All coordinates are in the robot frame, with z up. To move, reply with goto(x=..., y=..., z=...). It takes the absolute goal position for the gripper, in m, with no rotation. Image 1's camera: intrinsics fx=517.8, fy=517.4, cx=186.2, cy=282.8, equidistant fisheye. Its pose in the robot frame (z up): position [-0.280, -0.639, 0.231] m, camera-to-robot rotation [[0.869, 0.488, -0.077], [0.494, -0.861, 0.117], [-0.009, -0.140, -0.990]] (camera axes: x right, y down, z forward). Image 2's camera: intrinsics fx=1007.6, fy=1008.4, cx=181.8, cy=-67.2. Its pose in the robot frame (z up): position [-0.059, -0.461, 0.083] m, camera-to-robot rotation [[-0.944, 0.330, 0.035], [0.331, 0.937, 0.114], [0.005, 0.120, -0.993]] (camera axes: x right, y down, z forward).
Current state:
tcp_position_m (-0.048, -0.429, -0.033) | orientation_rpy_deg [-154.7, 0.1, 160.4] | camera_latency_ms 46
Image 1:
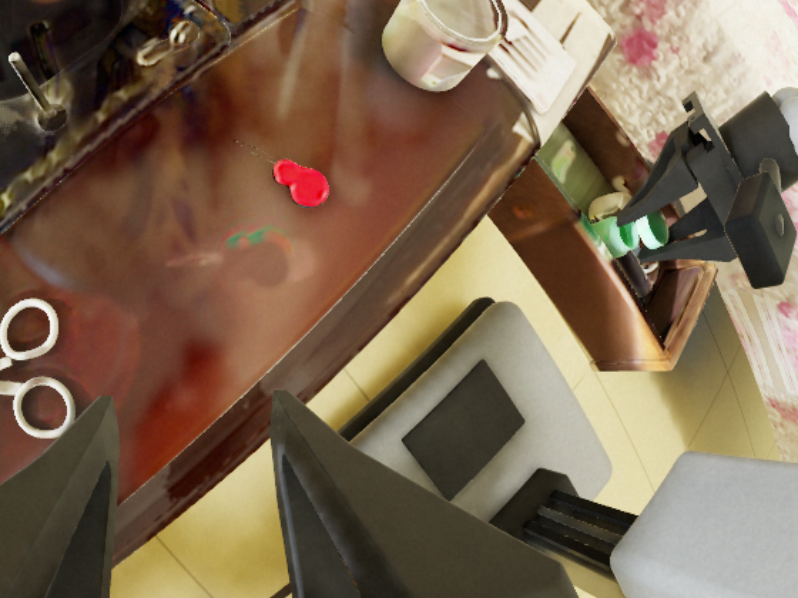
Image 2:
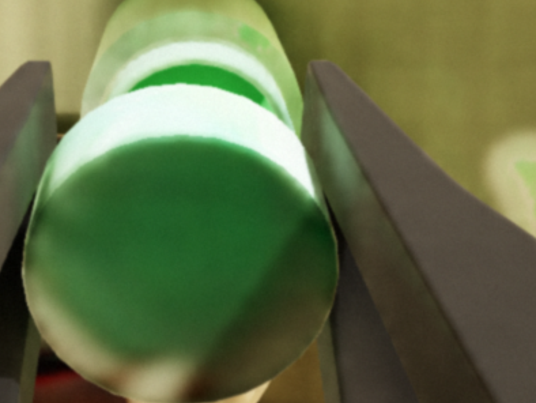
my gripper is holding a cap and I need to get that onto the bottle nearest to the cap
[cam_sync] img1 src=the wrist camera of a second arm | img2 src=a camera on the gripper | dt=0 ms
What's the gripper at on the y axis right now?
-0.429
